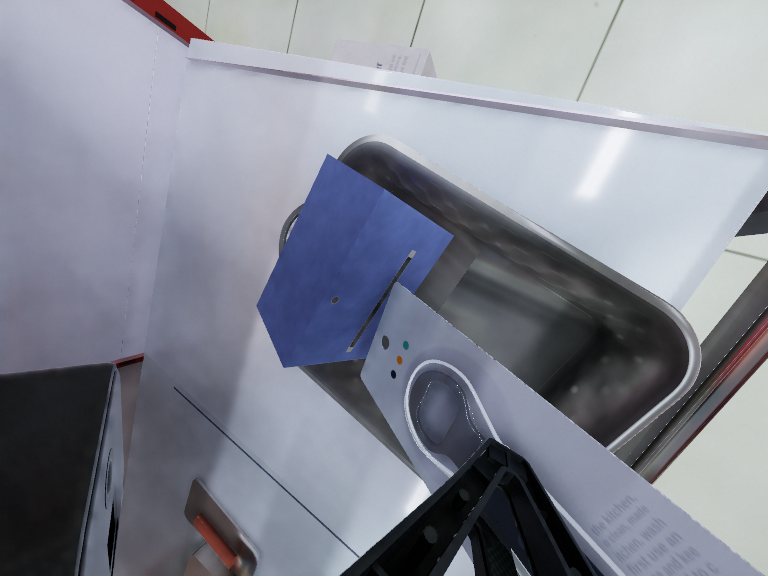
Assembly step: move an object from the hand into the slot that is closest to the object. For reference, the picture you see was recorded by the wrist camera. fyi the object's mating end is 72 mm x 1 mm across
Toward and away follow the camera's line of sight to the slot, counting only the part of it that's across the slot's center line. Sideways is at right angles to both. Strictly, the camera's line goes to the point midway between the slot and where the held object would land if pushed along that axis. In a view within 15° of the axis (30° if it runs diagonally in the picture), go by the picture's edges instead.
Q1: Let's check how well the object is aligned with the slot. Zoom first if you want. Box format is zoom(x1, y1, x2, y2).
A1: zoom(240, 220, 510, 490)
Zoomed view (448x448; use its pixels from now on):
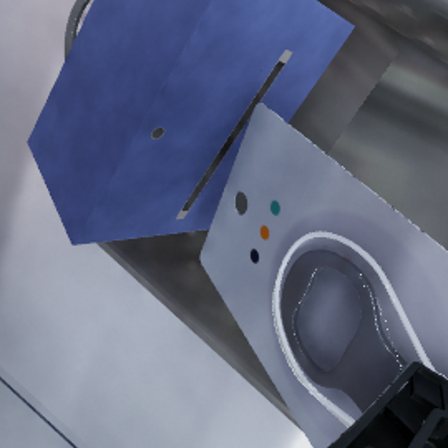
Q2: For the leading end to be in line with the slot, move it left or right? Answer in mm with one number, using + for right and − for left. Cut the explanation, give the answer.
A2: +11.9
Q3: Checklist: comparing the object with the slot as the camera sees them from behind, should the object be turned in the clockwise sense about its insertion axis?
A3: Yes
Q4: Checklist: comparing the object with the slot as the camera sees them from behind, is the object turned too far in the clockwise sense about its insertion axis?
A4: No
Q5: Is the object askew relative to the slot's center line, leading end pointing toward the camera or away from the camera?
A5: away
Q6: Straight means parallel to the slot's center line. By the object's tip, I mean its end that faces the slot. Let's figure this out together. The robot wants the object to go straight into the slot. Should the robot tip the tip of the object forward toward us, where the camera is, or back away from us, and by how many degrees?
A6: Forward toward us, 13 degrees.
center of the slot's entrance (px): (229, 141)
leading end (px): (226, 185)
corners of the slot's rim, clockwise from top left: (278, 60), (285, 63), (188, 210), (180, 211)
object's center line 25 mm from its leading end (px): (262, 228)
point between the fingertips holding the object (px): (405, 431)
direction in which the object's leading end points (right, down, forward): [-0.50, -0.45, 0.74]
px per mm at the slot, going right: 2.5
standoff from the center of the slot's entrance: 13.2 mm
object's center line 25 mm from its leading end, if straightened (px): (266, 235)
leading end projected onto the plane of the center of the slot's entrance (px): (208, 162)
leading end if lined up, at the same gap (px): (249, 163)
